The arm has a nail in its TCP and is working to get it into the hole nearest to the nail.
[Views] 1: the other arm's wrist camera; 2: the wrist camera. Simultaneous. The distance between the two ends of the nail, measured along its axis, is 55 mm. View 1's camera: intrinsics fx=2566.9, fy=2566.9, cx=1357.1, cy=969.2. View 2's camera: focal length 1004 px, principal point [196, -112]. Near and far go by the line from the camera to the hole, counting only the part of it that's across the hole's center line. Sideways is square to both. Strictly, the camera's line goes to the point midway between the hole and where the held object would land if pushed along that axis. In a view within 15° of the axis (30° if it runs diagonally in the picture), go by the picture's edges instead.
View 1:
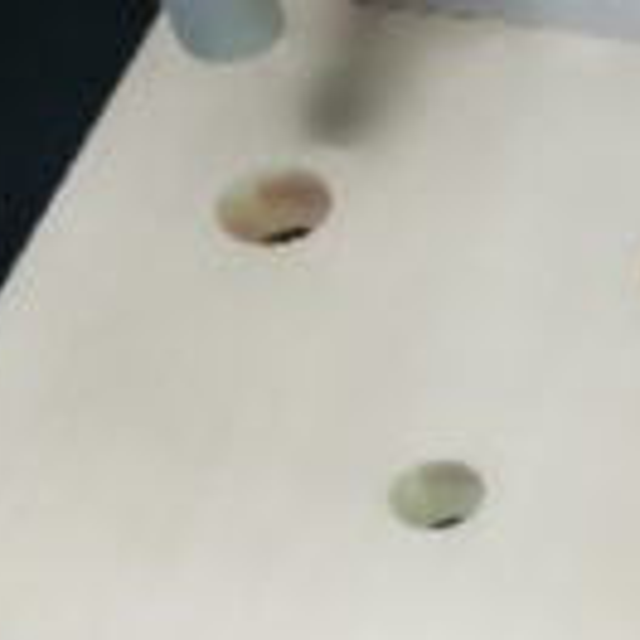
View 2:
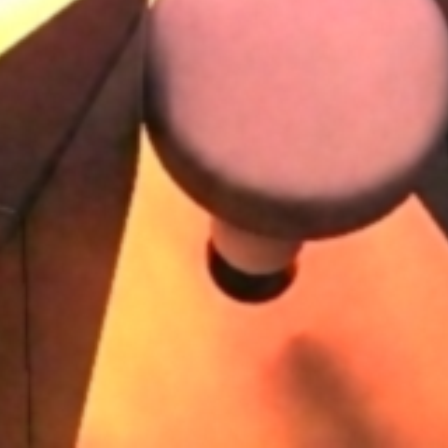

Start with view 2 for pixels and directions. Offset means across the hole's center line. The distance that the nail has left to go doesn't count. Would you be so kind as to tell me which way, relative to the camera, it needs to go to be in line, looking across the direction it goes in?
Away from the camera

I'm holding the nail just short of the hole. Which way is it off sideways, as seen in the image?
Right.

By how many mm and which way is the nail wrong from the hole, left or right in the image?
0.8 mm right

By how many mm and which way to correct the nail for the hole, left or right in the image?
0.8 mm left

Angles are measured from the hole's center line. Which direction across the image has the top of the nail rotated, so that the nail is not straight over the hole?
Right

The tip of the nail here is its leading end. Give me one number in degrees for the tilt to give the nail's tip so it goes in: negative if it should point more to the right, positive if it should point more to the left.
-4°

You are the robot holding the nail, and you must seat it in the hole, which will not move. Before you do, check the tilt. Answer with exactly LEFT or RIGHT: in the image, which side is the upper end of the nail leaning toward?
RIGHT
